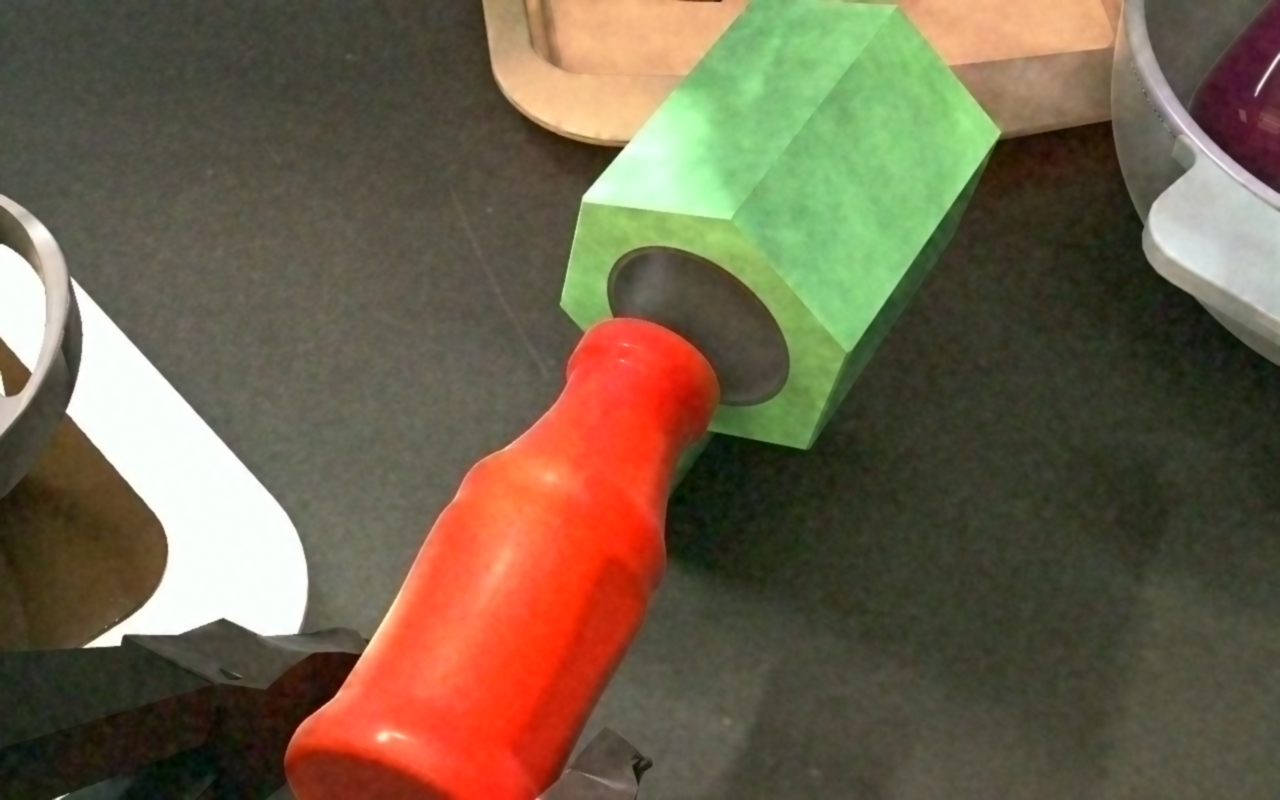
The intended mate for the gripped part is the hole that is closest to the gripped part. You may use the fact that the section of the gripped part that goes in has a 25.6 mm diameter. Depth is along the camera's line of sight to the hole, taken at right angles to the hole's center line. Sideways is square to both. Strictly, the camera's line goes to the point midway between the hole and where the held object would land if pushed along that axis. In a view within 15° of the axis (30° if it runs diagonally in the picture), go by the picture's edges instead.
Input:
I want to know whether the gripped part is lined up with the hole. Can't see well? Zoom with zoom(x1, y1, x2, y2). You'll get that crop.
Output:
zoom(240, 50, 990, 800)
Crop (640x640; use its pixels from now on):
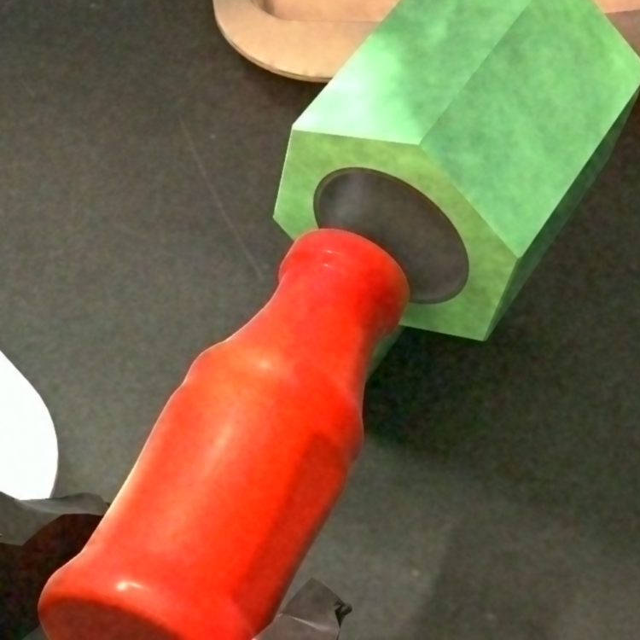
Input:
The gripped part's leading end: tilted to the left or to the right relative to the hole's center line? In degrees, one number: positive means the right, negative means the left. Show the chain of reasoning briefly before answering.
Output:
Leading end at (352, 271)
50 mm back along its center line: (218, 512)
If it were straight, that would be at (180, 495)
The difference has a component of 40.0 px to the right
At about 6.84 px/mm, that's 40.0 / 6.84 = 5.8 mm
Its back end leans asin(5.8 / 50) = 7° that way, so its leading end points to the left
So: -7
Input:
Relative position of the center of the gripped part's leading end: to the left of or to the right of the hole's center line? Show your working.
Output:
Leading end at (352, 271), hole at (389, 237)
Gap along the axis ≈ 9.9 mm
Pushed straight in, it lands at (381, 233)
Its miss has a component of 9.0 px to the left
Scale that way ≈ 6.01 px/mm
Offset = 9.0 / 6.01 = 1.5 mm
So: left
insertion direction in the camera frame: [0.51, -0.66, 0.55]
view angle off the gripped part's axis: 53°
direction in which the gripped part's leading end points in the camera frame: [0.39, -0.71, 0.58]
